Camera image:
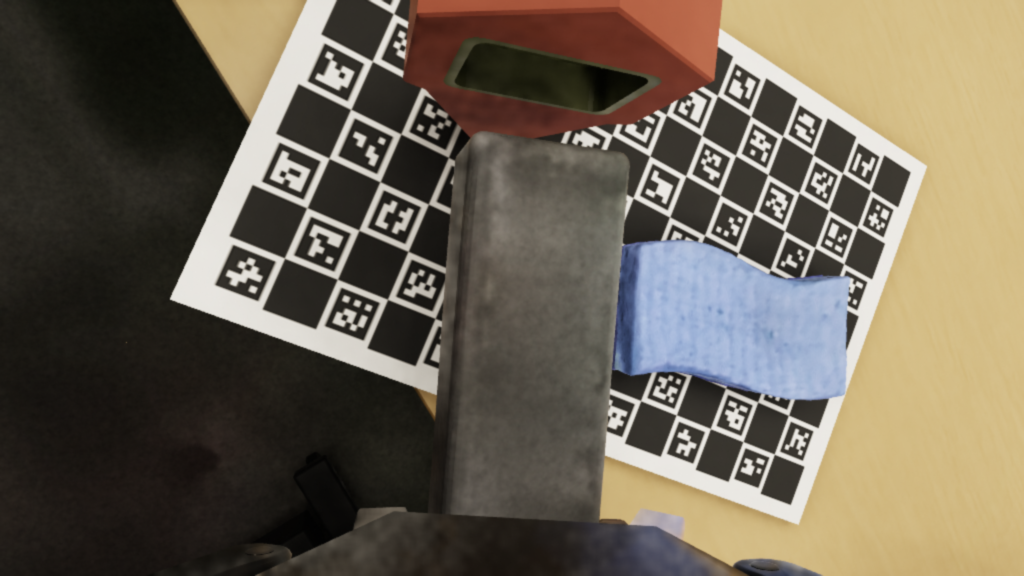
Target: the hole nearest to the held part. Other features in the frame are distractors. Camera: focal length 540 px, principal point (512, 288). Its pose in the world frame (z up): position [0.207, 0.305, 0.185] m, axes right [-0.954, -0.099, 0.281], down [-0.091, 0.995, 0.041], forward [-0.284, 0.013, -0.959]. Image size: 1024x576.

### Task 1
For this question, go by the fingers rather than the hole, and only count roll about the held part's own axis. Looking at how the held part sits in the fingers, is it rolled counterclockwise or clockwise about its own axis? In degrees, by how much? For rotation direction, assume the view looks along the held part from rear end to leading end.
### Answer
14° clockwise
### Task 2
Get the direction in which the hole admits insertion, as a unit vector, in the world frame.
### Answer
[0.00, -1.00, 0.00]
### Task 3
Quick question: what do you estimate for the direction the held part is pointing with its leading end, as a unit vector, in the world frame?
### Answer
[0.01, -1.00, -0.01]
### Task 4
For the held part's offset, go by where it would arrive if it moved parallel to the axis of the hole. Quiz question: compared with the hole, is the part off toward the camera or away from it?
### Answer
Away from it
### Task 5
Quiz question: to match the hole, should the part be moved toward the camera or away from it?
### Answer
Toward it
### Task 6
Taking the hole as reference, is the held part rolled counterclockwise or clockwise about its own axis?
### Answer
Counterclockwise
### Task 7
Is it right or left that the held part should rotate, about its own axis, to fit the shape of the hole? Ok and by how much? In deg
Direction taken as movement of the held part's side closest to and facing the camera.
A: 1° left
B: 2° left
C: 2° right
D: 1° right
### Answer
C
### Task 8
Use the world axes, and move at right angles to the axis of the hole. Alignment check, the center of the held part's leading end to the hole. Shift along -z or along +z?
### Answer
+z
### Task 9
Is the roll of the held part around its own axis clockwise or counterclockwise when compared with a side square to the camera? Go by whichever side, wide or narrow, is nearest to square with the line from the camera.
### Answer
Clockwise
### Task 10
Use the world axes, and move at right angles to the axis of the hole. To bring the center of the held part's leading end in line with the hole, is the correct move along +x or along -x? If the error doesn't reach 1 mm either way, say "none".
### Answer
+x
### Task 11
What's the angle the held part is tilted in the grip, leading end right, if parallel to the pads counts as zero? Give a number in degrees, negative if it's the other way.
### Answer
4
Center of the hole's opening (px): (546, 82)
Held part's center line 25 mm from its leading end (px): (531, 242)
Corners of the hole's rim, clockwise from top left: (474, 39), (653, 79), (600, 113), (452, 84)
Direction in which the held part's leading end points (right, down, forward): [0.09, -1.00, -0.01]
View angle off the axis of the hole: 70°
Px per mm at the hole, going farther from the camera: 1.4
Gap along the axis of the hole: 1.7 cm
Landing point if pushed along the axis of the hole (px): (545, 89)
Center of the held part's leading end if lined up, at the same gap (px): (540, 146)
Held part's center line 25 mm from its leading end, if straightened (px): (530, 242)
